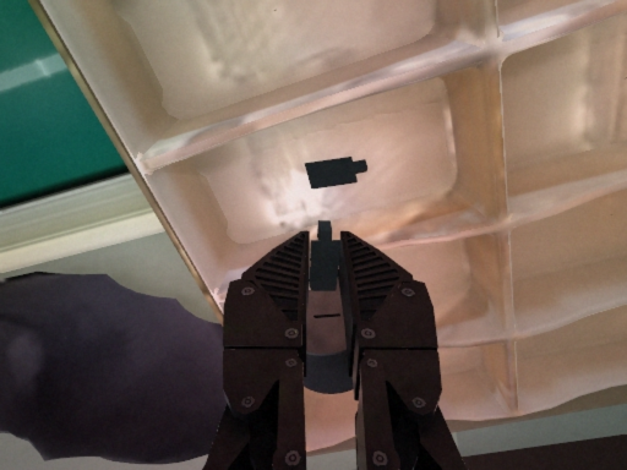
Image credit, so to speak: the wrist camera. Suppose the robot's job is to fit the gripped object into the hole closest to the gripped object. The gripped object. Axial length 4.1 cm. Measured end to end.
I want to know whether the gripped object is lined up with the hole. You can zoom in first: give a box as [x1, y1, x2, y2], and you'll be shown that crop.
[250, 220, 380, 350]
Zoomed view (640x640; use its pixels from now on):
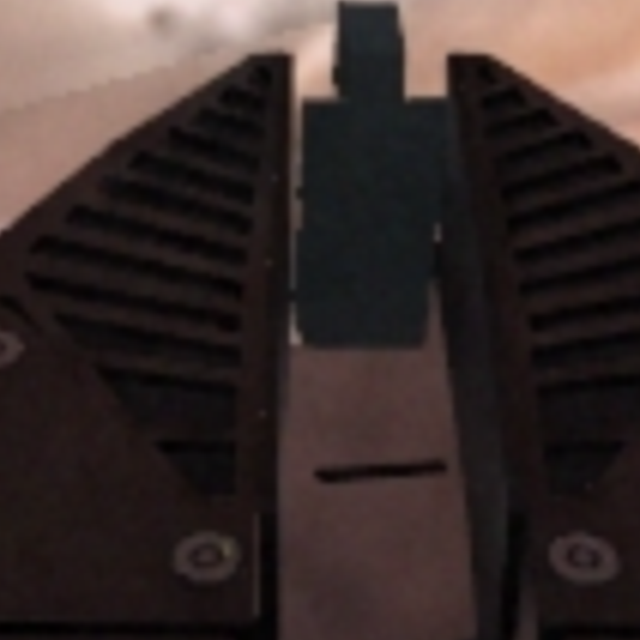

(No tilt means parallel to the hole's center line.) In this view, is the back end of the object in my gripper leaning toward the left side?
No

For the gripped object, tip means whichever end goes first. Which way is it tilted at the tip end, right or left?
left
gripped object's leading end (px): [360, 351]
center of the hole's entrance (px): [380, 471]
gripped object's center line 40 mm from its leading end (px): [375, 21]
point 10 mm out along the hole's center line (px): [368, 402]
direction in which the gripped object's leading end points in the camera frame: [-0.02, 0.85, 0.52]

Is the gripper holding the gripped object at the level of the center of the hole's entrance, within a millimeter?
no
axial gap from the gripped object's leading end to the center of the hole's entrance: 0.017 m
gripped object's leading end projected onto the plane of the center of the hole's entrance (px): [381, 470]
